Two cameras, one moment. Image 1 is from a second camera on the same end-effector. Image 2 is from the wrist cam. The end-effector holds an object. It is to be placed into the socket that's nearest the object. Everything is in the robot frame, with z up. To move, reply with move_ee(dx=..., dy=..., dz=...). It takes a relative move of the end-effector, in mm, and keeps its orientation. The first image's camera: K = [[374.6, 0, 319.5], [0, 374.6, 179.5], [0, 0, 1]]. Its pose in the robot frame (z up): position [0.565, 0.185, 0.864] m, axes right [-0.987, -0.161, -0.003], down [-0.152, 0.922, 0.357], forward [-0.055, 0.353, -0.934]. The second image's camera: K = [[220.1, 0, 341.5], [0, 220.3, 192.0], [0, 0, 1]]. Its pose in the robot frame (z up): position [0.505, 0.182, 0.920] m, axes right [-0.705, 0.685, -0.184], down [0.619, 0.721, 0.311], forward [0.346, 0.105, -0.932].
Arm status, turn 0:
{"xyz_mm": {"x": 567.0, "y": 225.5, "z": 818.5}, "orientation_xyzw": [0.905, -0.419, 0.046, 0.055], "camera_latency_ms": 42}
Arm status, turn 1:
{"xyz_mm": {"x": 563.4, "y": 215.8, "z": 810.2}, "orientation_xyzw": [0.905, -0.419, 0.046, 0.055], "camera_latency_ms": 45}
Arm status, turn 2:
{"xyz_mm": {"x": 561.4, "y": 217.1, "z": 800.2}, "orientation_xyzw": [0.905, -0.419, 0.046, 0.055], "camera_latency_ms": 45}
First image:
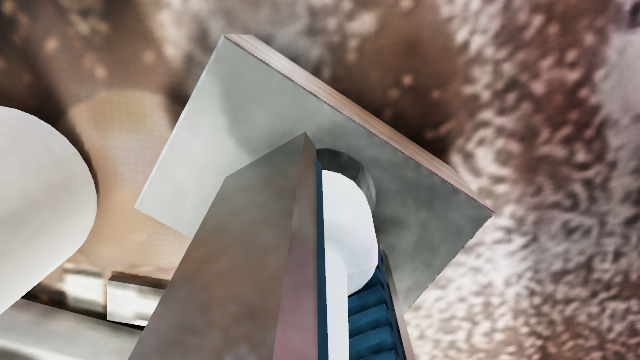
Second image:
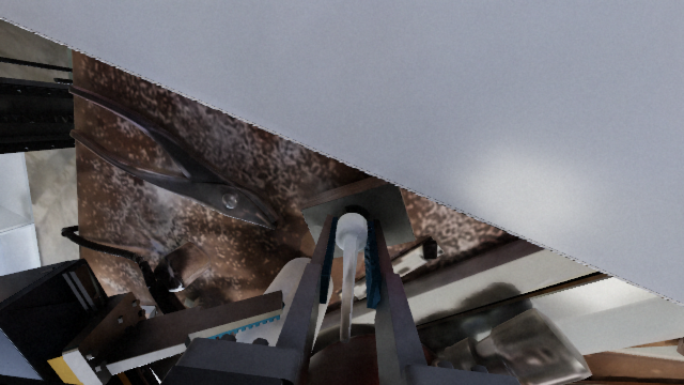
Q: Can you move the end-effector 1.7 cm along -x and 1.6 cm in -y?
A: move_ee(dx=-17.0, dy=-16.0, dz=0.0)

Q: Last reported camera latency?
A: 45 ms

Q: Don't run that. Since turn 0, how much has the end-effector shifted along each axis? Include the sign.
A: {"x": -5.6, "y": -8.4, "z": -18.3}
